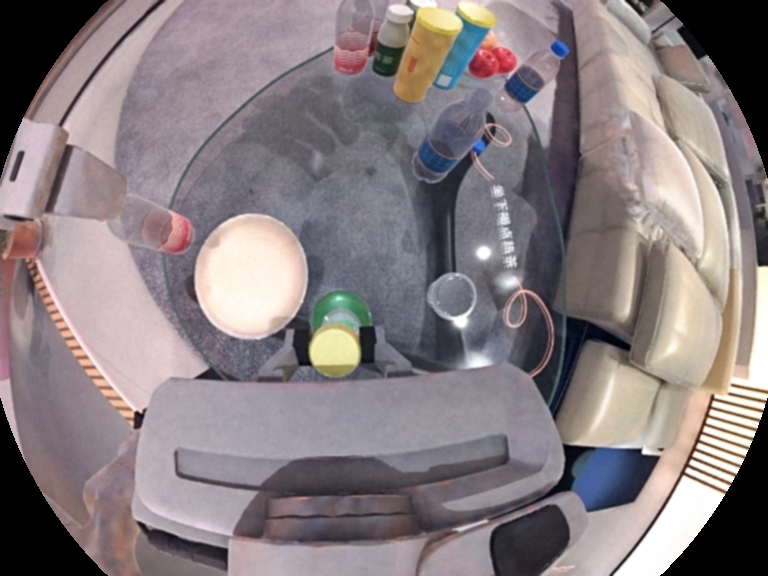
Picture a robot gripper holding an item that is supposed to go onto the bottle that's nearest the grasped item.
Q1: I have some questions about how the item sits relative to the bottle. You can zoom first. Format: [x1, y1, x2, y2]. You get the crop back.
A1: [280, 280, 380, 380]
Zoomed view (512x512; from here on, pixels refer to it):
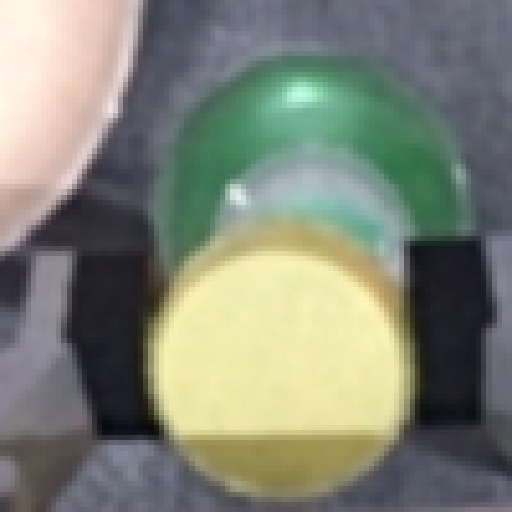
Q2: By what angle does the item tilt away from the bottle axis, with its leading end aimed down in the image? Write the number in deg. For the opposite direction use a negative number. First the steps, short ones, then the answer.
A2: Leading end at [286, 341]
10 mm back along its center line: [282, 357]
If it were straight, that would be at [285, 358]
The difference has a component of 0.9 px up in the image
At about 8.33 px/mm, that's 0.9 / 8.33 = 0.1 mm
Its tail end leans asin(0.1 / 10) = 1° that way, so its leading end points down in the image
Answer: 1
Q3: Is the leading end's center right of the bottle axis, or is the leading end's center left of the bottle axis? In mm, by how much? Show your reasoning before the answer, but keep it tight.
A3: Leading end at [286, 341], bottle at [313, 262]
Gap along the axis ≈ 37.1 mm
Pushed straight on, it lands at [290, 291]
Its miss has a component of 23.6 px left
Scale that way ≈ 6.67 px/mm
Offset = 23.6 / 6.67 = 3.5 mm
Answer: 3.5 mm left
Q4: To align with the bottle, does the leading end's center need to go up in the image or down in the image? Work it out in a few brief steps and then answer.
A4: Leading end at [286, 341], bottle at [313, 262]
Gap along the axis ≈ 37.1 mm
Pushed straight on, it lands at [290, 291]
Its miss has a component of 28.5 px down in the image
Scale that way ≈ 6.59 px/mm
Offset = 28.5 / 6.59 = 4.3 mm
Answer: Up
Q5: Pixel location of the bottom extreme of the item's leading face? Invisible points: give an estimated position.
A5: [289, 461]
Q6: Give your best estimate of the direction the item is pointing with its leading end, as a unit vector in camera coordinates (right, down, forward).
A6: [-0.13, 0.02, 0.99]
